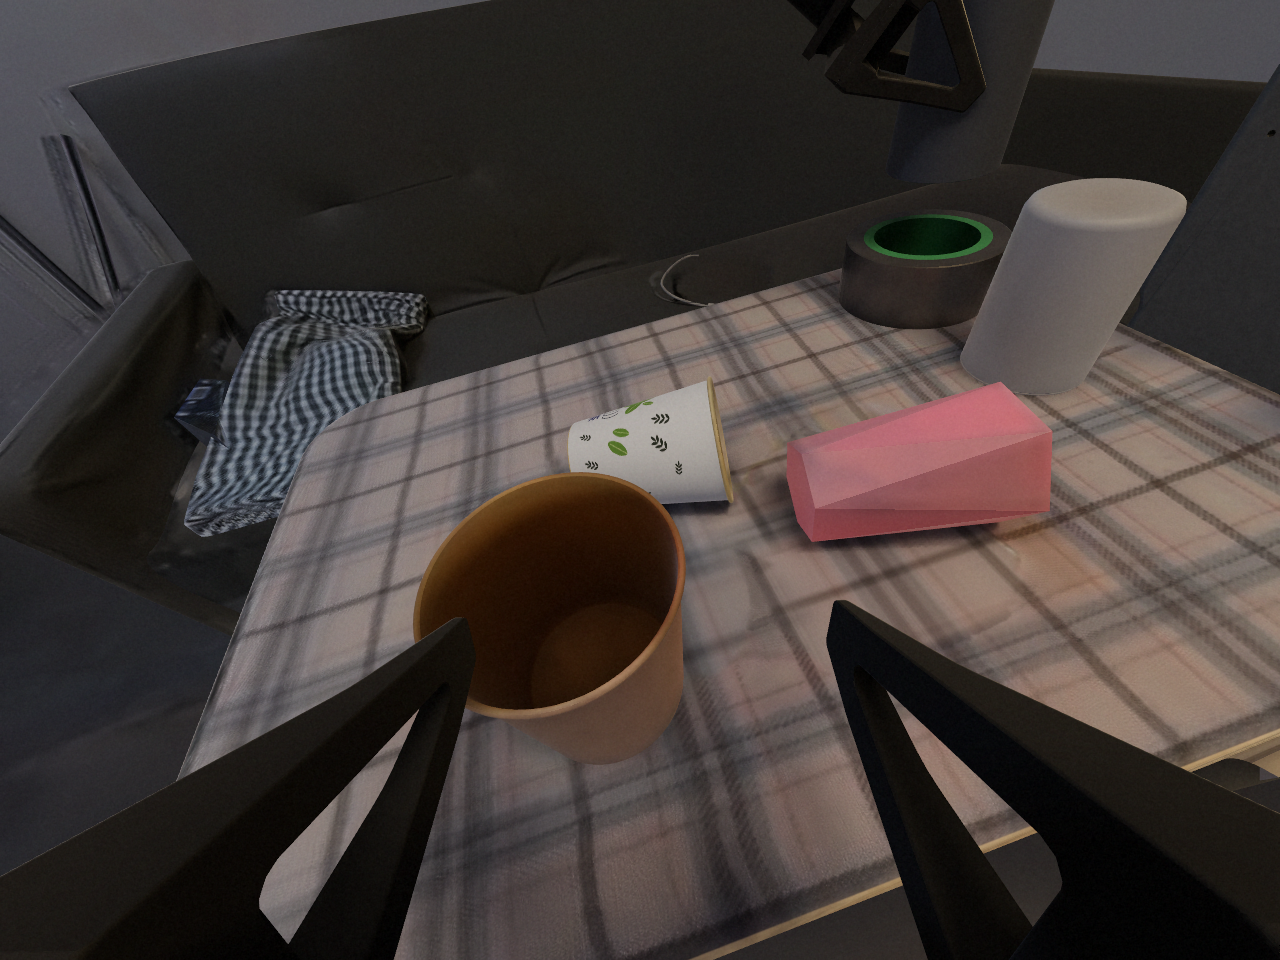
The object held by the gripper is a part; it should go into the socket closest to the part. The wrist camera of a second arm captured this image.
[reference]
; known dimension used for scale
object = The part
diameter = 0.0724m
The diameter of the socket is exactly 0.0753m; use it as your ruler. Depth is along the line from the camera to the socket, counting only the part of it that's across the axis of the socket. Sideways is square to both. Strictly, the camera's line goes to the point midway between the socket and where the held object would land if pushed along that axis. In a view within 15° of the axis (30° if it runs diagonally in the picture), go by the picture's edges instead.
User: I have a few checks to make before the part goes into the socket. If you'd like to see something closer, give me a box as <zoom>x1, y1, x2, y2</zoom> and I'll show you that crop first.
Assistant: <zoom>690, 0, 1130, 440</zoom>
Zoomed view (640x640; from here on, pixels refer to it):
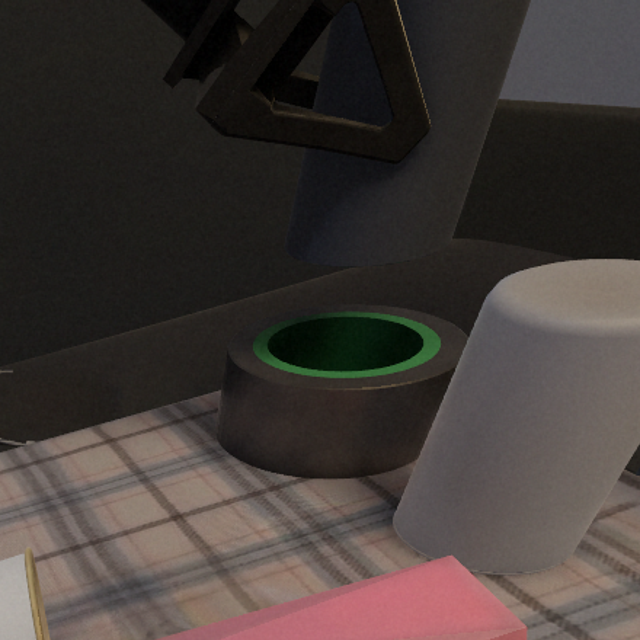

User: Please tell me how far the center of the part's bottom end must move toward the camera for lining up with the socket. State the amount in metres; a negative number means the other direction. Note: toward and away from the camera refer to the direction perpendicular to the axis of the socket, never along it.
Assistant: -0.002

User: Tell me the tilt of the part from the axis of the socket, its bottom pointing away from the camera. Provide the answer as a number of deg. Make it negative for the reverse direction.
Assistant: 1.1

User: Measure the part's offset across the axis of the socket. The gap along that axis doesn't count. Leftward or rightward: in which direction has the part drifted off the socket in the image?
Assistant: Leftward

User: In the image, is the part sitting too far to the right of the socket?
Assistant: No

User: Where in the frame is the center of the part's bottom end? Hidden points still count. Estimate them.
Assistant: x=364, y=241

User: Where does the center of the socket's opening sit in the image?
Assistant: x=342, y=342

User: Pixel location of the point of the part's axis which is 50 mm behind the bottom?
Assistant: x=399, y=110

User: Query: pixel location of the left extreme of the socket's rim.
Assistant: x=268, y=341

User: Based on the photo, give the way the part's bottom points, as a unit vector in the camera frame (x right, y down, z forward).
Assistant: [0.16, 0.67, 0.73]

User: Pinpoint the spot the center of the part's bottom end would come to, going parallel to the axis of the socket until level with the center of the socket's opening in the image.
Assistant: x=337, y=344

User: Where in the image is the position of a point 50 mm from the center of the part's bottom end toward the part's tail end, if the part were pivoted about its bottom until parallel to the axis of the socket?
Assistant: x=399, y=110
